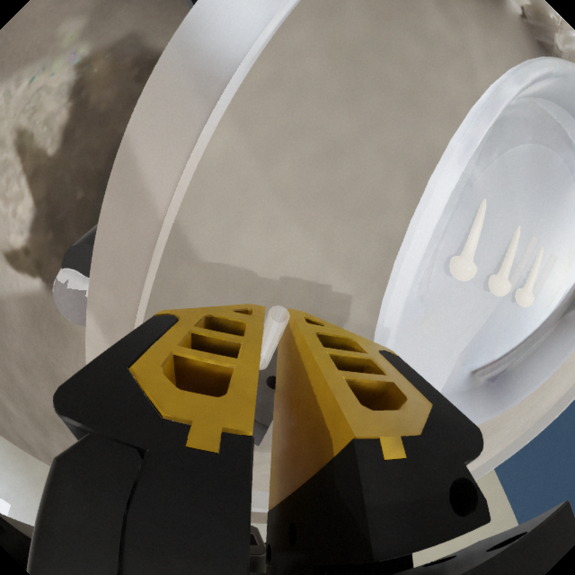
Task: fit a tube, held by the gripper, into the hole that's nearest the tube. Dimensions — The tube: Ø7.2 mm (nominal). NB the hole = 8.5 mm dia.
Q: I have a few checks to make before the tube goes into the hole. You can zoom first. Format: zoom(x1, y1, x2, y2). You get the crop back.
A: zoom(190, 290, 310, 410)
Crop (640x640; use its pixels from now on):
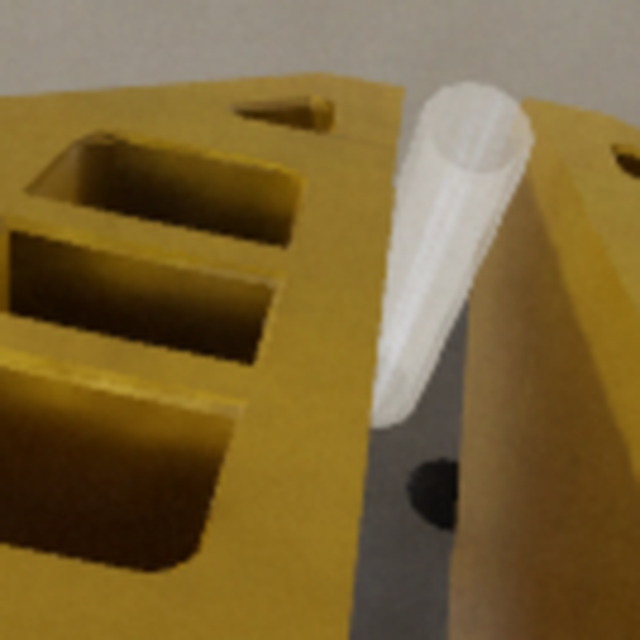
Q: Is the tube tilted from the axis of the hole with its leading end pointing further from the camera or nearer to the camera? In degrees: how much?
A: Further, 23 degrees
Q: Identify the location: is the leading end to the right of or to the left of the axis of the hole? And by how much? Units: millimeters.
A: Left, 9.4 mm
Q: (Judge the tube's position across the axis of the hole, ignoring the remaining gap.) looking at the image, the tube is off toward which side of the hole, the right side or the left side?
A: the left side
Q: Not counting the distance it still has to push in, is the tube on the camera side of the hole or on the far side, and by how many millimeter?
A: On the camera side, 2.4 mm.
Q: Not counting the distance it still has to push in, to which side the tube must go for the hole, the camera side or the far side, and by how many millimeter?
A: To the far side, 2.4 mm.
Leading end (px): (376, 386)
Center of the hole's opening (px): (452, 495)
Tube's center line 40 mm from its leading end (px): (472, 141)
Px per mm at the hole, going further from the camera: 8.3
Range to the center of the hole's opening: 12.8 cm
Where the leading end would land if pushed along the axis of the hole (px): (345, 475)
